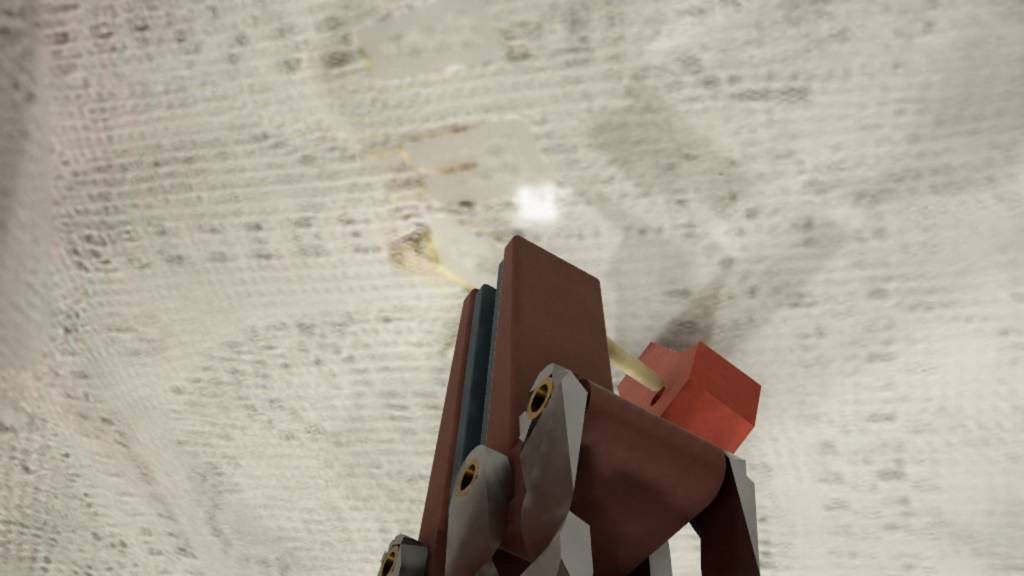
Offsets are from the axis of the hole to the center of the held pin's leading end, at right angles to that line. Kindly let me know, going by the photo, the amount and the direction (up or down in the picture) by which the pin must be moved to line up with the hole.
Down, 2.0 mm
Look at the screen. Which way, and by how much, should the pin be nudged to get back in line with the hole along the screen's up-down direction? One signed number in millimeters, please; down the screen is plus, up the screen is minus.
+2.0 mm
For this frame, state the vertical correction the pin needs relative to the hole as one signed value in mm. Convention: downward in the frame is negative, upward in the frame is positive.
-2.0 mm
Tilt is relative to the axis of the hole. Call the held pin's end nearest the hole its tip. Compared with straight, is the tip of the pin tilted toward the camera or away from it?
The tip is tilted 13° away from the camera.
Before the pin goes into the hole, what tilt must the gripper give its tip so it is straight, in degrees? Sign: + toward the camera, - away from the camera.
+13°
